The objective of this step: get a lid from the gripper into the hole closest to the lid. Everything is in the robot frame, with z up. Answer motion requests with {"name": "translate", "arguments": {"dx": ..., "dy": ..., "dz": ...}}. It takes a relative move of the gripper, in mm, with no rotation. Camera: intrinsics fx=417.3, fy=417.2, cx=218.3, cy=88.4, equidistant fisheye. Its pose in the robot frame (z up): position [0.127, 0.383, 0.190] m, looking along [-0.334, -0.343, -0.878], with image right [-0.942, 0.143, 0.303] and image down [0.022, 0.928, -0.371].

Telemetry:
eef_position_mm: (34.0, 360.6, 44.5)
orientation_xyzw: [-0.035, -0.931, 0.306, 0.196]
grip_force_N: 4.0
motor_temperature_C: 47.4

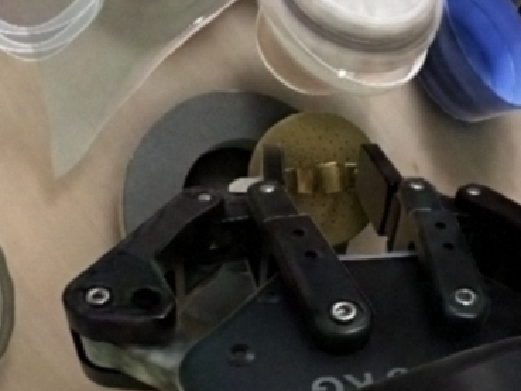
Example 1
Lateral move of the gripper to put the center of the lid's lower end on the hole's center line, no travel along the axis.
{"name": "translate", "arguments": {"dx": 25.5, "dy": 5.5, "dz": 0.0}}
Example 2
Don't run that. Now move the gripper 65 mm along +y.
{"name": "translate", "arguments": {"dx": 0.0, "dy": 65.0, "dz": 0.0}}
